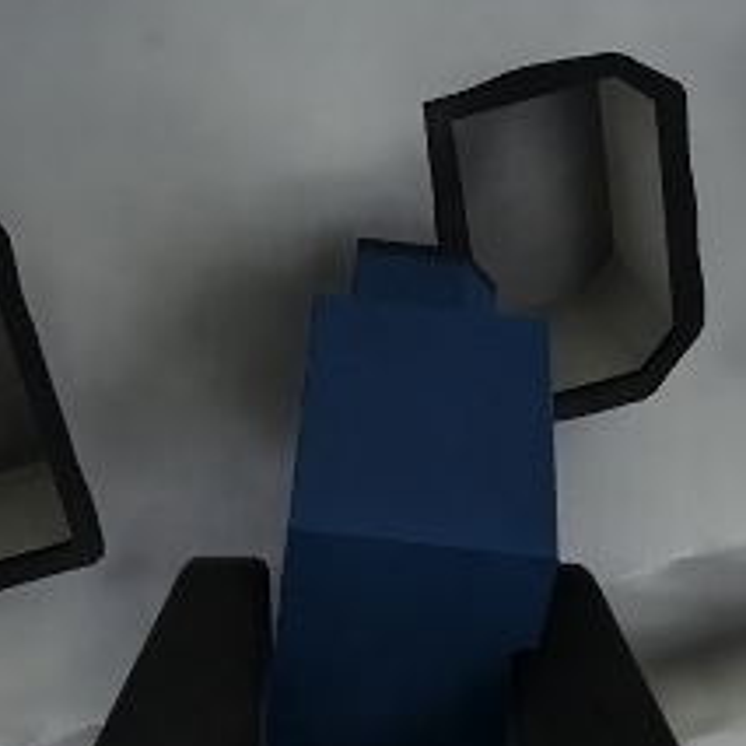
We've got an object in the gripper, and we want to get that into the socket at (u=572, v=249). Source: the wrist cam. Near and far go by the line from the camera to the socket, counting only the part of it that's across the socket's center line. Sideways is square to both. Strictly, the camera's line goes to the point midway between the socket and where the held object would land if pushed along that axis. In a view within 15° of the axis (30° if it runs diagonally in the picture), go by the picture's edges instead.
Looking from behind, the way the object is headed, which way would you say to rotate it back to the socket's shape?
Counterclockwise.
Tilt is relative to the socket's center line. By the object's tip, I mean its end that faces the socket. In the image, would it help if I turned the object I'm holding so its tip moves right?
No
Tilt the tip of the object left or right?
Left
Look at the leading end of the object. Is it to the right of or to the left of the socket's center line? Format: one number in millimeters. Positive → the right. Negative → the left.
-11.3
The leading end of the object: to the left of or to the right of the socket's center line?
left
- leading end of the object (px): (410, 366)
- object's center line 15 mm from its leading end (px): (402, 541)
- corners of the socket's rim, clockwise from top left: (450, 119), (657, 62), (682, 365), (495, 417)
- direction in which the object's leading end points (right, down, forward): [0.09, -0.68, 0.72]
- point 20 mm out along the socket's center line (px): (700, 421)
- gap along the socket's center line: 3.1 mm
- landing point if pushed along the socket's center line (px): (397, 340)
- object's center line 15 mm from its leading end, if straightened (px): (484, 506)
